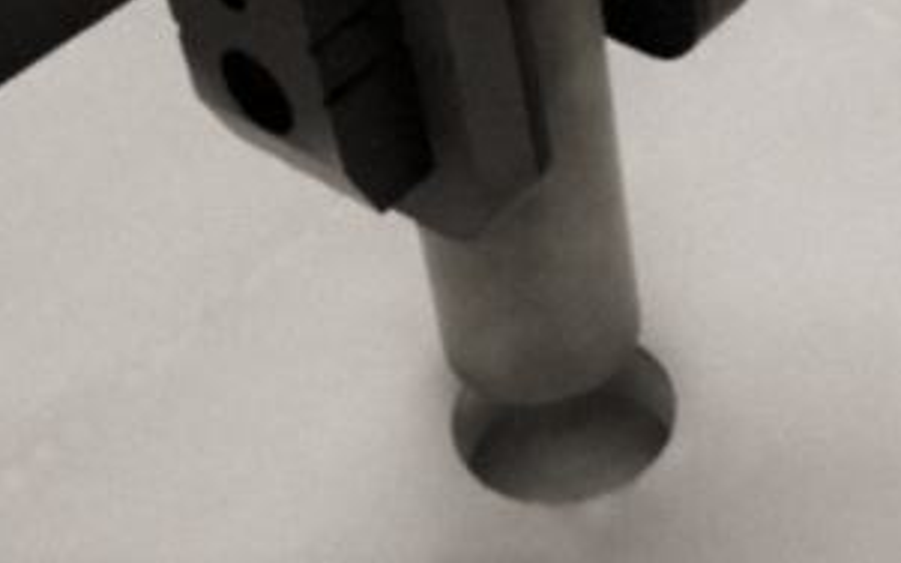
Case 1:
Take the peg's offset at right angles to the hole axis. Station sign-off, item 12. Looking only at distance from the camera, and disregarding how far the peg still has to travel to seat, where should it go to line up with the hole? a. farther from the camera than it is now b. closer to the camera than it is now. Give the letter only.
b
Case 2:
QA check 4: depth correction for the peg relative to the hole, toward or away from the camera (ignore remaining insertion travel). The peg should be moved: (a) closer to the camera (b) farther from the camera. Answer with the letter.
a
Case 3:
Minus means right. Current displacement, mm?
1 mm
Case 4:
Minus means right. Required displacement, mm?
-1 mm
